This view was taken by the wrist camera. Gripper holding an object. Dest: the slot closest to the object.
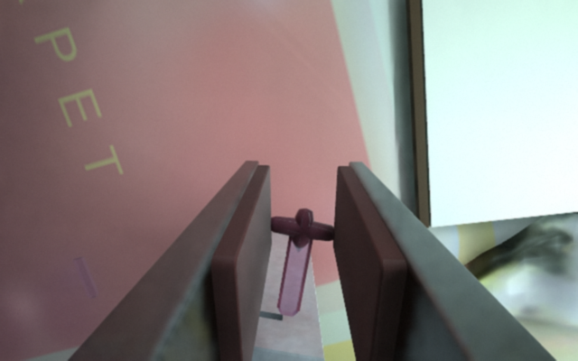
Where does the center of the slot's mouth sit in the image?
[271, 315]
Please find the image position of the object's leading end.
[287, 313]
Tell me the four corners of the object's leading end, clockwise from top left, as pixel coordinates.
[277, 309], [296, 313], [296, 317], [277, 314]
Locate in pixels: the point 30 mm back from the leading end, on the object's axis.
[305, 212]
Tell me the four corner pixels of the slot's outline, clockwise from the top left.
[260, 310], [282, 314], [282, 320], [258, 316]
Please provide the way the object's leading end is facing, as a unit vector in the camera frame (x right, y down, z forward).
[-0.16, 0.97, 0.16]
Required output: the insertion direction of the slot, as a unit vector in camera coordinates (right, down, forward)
[-0.17, 0.97, 0.16]
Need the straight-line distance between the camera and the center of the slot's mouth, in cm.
9.6 cm
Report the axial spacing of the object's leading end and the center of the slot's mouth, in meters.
0.004 m
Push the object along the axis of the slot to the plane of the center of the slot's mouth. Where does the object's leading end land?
[284, 327]
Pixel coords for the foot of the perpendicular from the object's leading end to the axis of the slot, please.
[273, 302]
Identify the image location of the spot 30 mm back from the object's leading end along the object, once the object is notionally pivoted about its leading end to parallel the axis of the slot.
[306, 212]
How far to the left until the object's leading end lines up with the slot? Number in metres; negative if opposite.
+0.005
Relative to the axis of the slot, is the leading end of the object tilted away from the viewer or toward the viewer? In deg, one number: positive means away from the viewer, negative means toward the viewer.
0
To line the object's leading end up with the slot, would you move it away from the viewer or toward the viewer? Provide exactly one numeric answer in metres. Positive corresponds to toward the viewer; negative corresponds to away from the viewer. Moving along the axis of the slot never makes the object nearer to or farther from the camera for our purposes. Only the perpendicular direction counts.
-0.004
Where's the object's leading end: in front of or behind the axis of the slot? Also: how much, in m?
in front, 0.004 m
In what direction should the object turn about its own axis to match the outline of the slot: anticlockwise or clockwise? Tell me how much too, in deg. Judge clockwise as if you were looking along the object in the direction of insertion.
0 degrees
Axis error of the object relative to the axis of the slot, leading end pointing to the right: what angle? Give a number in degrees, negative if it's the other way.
+1
